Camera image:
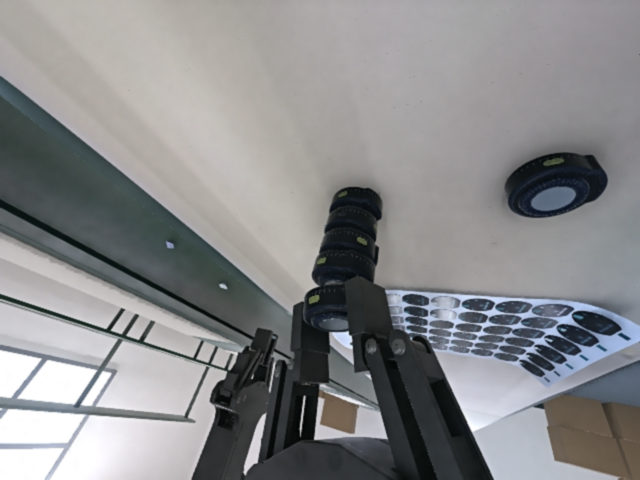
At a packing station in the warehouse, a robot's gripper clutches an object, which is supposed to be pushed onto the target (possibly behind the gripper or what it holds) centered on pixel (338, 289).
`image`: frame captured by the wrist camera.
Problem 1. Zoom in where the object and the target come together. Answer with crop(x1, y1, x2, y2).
crop(270, 240, 390, 360)
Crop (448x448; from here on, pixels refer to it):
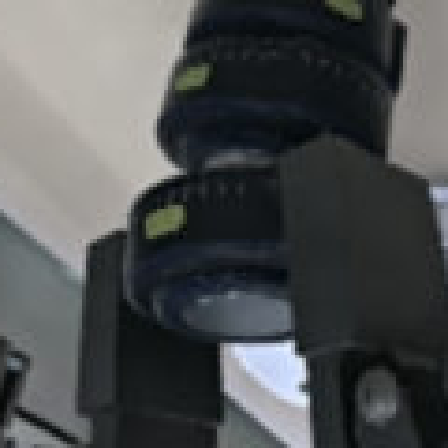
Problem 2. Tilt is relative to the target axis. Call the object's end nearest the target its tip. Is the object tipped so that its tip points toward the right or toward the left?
Its tip points toward the left.
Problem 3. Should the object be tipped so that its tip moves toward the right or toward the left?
Its tip should move toward the right.
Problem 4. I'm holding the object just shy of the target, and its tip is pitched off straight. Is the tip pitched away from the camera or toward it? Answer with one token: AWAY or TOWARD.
AWAY
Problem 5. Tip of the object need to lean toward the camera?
Yes
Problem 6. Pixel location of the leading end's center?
[251, 217]
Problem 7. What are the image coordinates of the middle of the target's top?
[256, 185]
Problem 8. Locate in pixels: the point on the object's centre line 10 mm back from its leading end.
[251, 296]
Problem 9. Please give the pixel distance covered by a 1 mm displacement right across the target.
7.8
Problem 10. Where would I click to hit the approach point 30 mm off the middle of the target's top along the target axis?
[205, 433]
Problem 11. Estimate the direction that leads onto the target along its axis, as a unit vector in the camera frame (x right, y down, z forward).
[0.23, -0.80, 0.55]
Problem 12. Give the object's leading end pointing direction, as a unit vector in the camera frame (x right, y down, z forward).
[0.03, -0.78, 0.62]
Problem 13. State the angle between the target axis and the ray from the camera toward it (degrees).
67
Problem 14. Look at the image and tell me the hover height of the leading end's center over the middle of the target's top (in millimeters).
5
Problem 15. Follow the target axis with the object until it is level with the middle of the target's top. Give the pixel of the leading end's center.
[258, 180]
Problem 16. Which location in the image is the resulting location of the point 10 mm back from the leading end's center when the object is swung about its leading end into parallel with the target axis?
[235, 296]
